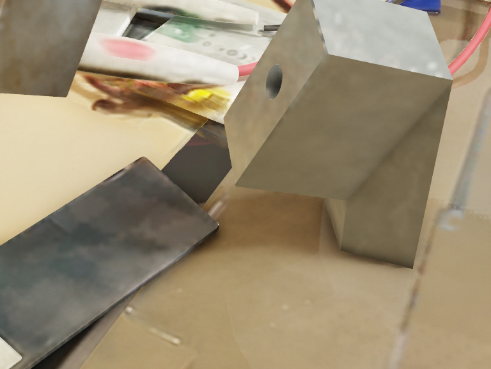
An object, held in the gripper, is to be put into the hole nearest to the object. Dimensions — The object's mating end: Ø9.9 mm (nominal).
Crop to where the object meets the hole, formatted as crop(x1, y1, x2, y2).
crop(130, 0, 330, 200)
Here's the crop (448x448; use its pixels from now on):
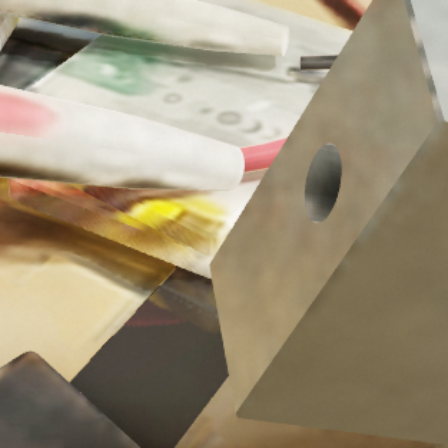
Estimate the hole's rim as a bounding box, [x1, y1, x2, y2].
[304, 143, 341, 223]
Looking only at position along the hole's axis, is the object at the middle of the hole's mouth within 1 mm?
no
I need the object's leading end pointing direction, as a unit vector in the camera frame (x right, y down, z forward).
[0.81, 0.05, 0.59]
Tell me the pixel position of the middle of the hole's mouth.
(322, 183)
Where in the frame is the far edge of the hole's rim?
(306, 180)
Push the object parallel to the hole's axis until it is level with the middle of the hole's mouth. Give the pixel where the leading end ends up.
(323, 185)
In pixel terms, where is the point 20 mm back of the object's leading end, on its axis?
(102, 147)
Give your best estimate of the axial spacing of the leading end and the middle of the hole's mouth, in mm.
13.8
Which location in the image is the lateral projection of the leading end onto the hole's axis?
(230, 165)
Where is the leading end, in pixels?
(231, 168)
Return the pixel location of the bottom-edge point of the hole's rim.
(315, 223)
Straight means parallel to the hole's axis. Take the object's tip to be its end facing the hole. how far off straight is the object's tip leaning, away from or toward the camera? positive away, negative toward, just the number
+12°
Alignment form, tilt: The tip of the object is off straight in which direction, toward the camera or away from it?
The tip is off straight by 12° away from the camera.
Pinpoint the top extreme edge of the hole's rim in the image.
(330, 142)
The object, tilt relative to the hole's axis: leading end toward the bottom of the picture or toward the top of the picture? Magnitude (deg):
1 degree up
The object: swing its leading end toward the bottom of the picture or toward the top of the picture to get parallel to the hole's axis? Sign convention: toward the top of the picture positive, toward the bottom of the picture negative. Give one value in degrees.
-1
